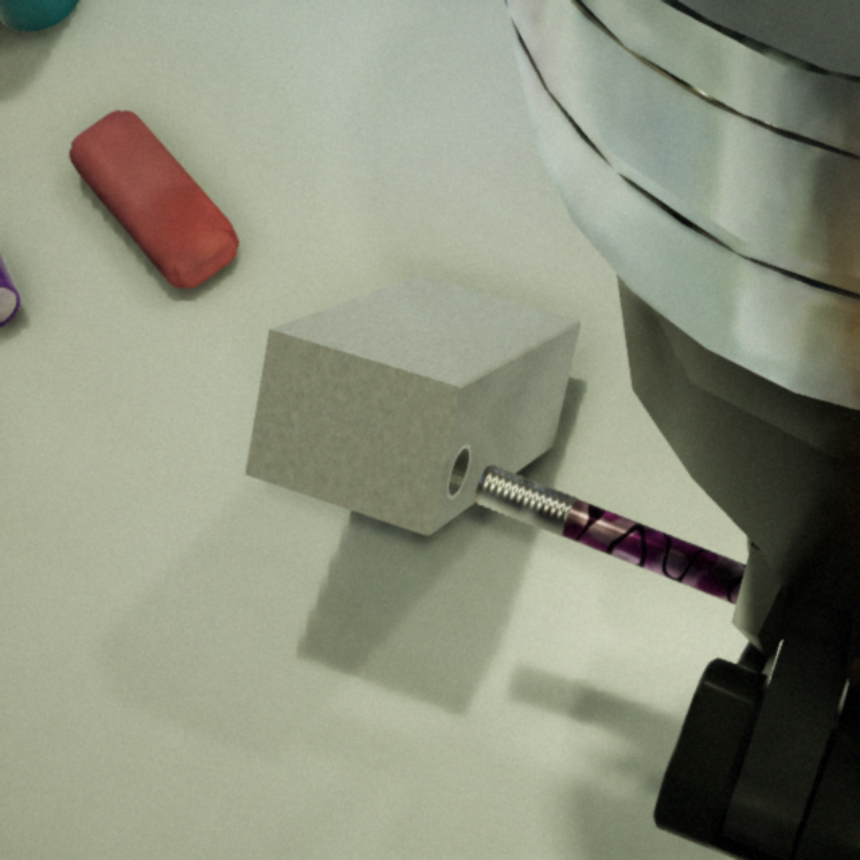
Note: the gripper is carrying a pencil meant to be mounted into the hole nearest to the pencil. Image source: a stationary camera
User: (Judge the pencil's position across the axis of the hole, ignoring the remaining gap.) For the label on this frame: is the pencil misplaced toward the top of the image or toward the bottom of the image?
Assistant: Bottom

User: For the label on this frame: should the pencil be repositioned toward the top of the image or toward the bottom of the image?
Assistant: Top

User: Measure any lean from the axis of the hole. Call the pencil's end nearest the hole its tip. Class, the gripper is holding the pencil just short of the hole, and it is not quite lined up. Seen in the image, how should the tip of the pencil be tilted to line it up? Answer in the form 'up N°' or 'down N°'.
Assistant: down 3.7°

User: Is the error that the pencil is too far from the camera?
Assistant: No

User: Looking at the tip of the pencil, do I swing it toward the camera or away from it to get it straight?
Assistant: Away

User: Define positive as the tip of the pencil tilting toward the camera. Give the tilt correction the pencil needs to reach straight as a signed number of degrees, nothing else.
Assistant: -6.8

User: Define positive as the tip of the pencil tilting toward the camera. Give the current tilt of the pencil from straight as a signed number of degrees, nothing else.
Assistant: 6.8
